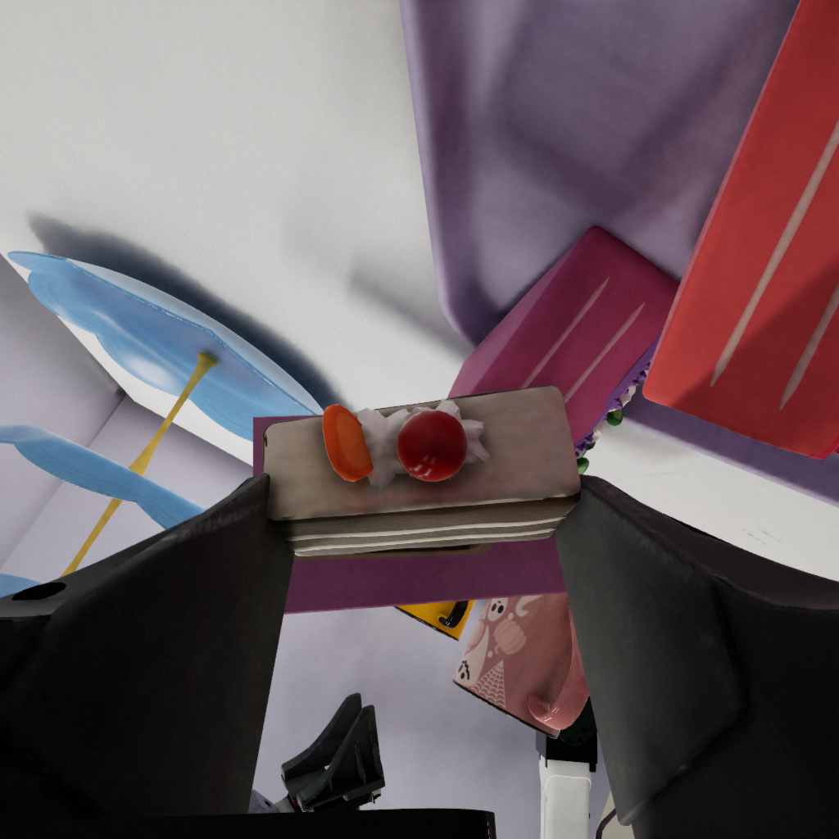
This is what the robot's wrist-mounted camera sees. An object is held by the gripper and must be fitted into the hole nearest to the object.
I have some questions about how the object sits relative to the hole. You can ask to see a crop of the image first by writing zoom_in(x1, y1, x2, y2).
zoom_in(210, 250, 630, 670)
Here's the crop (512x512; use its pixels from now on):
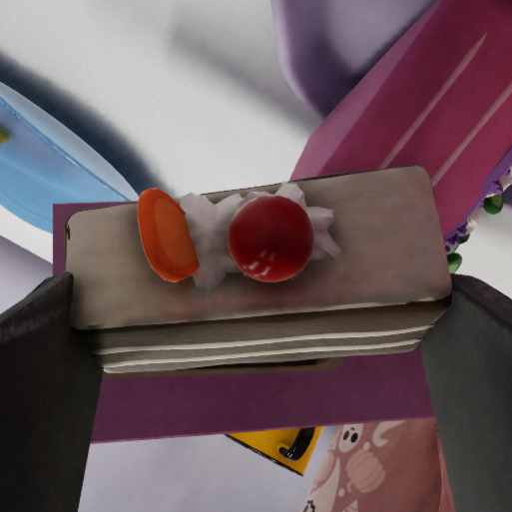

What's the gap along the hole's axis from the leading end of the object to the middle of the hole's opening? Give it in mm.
Unclear from nearly end-on: probably 62 to 86 mm. A side view would help.

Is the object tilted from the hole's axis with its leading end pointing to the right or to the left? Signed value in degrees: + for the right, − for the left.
7

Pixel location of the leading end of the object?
(254, 305)

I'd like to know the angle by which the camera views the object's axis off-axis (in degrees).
16°

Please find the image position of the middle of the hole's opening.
(219, 322)

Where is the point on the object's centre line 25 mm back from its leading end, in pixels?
(254, 267)

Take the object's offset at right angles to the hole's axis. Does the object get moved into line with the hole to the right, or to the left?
left

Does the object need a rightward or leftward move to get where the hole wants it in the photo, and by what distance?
Leftward, 1.9 mm

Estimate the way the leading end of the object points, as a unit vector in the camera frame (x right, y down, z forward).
[-0.01, 0.40, 0.92]

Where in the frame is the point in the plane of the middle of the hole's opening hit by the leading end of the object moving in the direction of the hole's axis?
(225, 337)

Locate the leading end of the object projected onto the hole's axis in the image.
(245, 284)

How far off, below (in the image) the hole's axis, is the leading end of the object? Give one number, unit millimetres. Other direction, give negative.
4.4

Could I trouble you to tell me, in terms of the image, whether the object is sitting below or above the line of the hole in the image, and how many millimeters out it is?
Below, 4.4 mm

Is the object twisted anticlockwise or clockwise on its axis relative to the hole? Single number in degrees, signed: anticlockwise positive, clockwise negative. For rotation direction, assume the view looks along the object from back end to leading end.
1

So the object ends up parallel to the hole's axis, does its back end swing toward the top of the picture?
no
